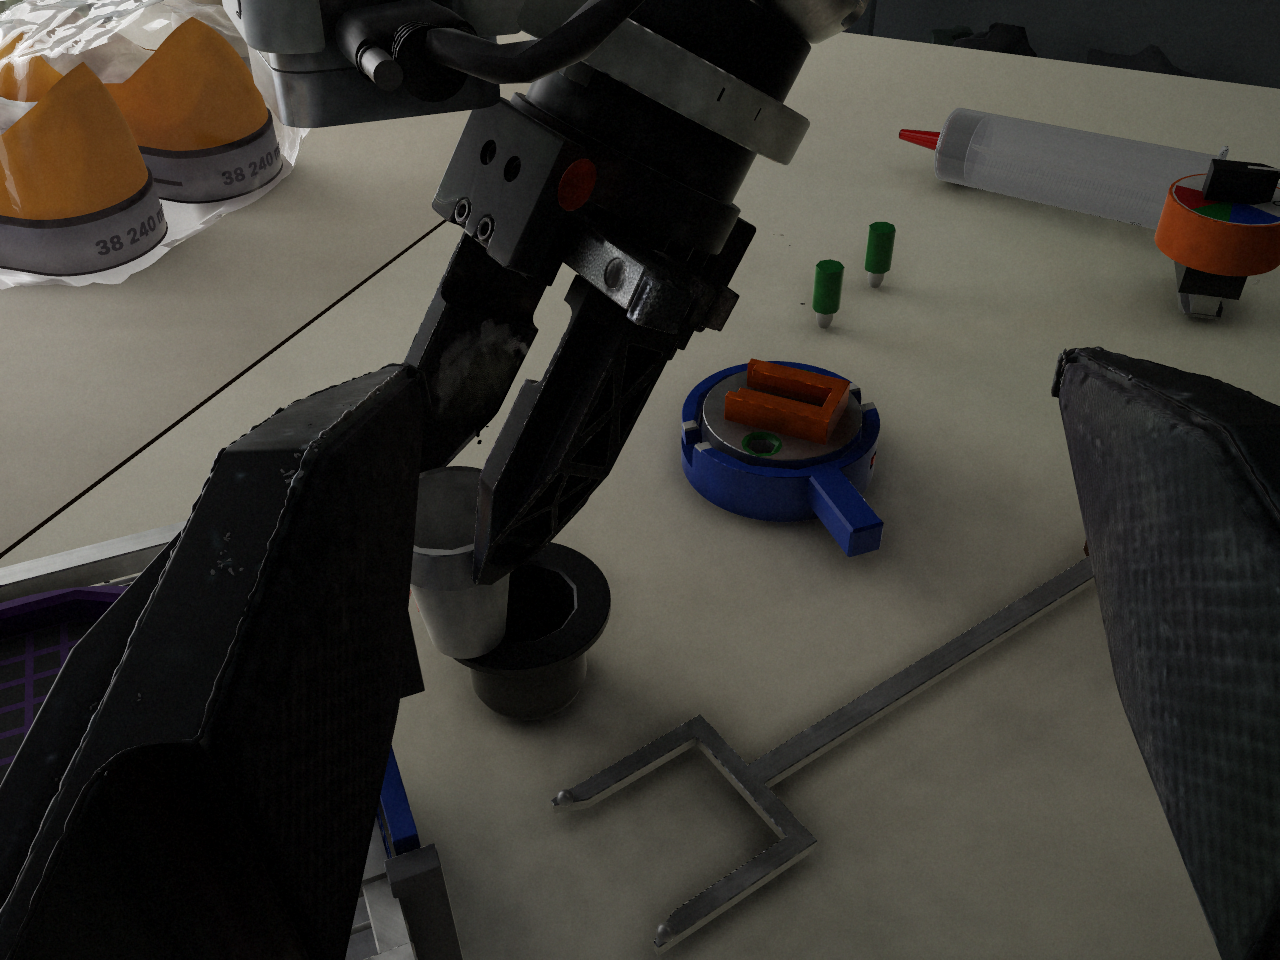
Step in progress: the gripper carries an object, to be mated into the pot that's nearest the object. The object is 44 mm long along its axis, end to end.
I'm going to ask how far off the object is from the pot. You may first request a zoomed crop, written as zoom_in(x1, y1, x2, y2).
zoom_in(270, 460, 660, 850)
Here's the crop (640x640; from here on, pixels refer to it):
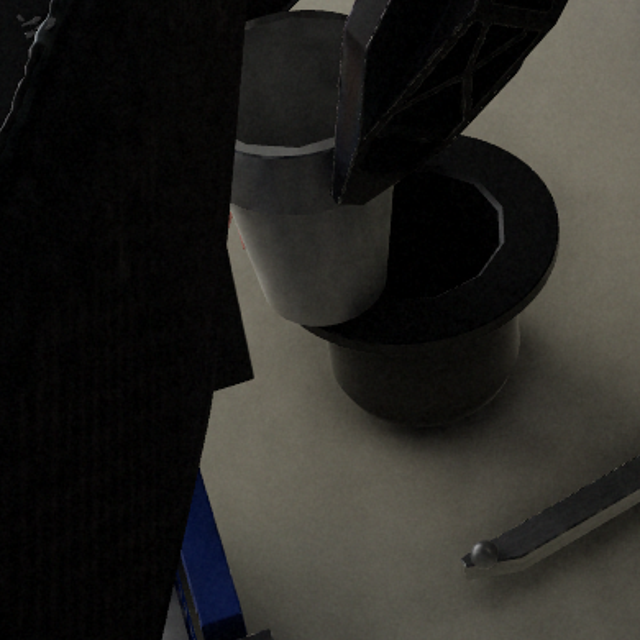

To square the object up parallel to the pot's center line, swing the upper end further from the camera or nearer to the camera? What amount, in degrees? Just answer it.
further, 1°

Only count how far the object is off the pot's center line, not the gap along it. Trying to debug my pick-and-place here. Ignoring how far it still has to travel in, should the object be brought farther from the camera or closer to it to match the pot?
Farther

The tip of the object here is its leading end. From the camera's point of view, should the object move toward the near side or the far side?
Toward the far side.

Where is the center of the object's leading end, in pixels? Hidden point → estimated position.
x=325, y=280

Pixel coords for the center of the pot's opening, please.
x=411, y=230

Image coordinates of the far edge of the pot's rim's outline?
x=400, y=169

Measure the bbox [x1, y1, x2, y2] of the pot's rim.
[321, 168, 500, 297]

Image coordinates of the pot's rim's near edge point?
x=422, y=296

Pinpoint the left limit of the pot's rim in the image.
x=320, y=244

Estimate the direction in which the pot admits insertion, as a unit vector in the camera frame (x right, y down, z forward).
[0.02, 0.77, 0.64]

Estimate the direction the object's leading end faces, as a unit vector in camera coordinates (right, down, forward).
[0.00, 0.76, 0.65]

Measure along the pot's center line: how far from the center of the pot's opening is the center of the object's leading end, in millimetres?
1.2 mm

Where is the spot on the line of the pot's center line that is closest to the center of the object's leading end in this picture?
x=410, y=225

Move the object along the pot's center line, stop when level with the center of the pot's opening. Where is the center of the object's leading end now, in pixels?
x=326, y=285
